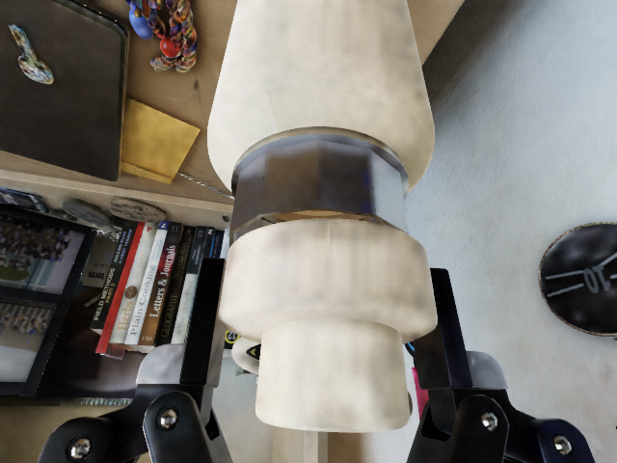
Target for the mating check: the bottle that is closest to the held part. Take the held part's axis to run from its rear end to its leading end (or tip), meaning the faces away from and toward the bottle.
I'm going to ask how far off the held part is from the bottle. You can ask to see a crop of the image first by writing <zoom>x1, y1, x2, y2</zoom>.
<zoom>180, 100, 490, 410</zoom>
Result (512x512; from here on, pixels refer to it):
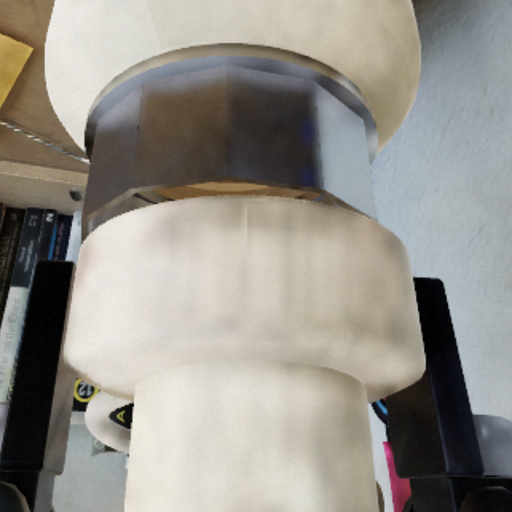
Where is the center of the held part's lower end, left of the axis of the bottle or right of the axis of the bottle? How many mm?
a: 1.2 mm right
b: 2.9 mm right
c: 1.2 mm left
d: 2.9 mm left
b
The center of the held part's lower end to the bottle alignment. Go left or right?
left
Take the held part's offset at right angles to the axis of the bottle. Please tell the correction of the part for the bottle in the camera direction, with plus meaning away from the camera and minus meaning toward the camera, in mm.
-5.3 mm
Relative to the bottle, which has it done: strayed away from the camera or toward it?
away
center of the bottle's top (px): [227, 253]
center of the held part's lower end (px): [240, 269]
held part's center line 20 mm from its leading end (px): [240, 360]
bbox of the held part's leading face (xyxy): [79, 192, 408, 312]
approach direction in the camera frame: [0.02, -0.89, 0.46]
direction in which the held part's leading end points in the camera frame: [0.03, -0.90, 0.44]
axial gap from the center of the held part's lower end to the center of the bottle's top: 1.6 mm
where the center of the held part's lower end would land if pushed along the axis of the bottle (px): [240, 262]
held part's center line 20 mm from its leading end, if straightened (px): [241, 360]
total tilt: 1 deg
